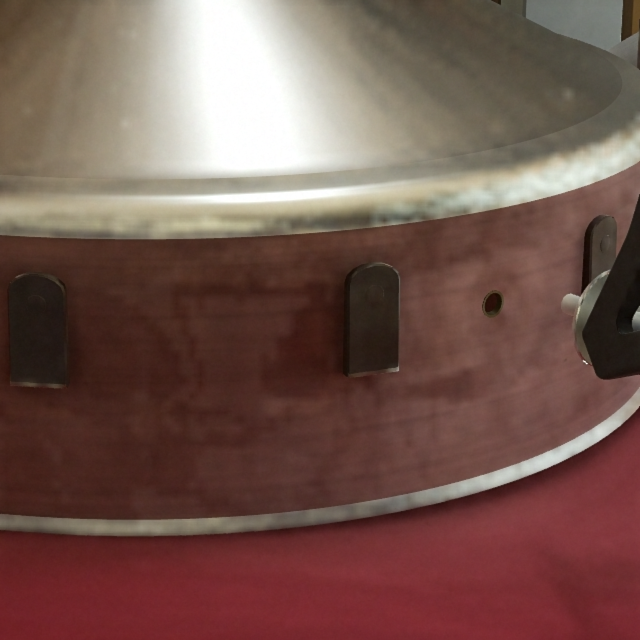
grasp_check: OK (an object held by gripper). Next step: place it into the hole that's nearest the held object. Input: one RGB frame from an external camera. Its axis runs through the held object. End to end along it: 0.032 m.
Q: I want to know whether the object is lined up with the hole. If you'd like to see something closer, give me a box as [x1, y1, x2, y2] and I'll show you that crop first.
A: [410, 150, 640, 380]
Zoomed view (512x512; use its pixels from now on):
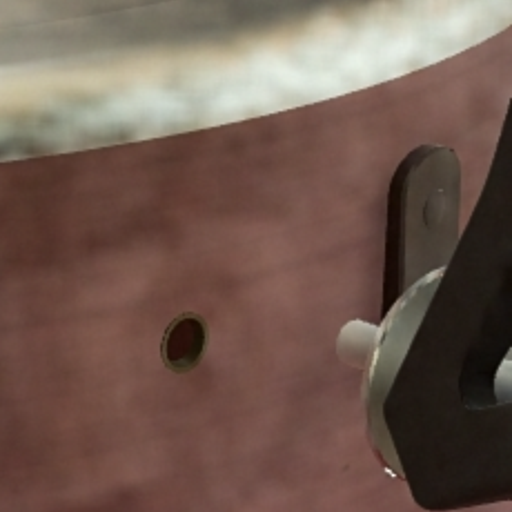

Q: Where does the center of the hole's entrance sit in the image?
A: (186, 343)

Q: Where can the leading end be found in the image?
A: (352, 341)

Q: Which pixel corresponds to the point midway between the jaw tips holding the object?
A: (476, 454)

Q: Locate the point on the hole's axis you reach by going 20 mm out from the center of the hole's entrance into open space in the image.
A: (295, 384)

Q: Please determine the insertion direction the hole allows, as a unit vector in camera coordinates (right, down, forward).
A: [-0.61, -0.26, 0.75]

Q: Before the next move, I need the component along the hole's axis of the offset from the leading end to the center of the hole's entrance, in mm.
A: 28 mm

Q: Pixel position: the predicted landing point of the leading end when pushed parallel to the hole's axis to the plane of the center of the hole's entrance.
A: (198, 285)

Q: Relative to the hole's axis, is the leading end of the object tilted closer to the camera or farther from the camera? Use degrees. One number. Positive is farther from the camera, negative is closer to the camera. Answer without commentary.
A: 1

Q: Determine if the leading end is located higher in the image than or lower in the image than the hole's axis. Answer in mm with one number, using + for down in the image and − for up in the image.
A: -7

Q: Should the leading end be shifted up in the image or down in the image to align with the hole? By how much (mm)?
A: down, 7 mm
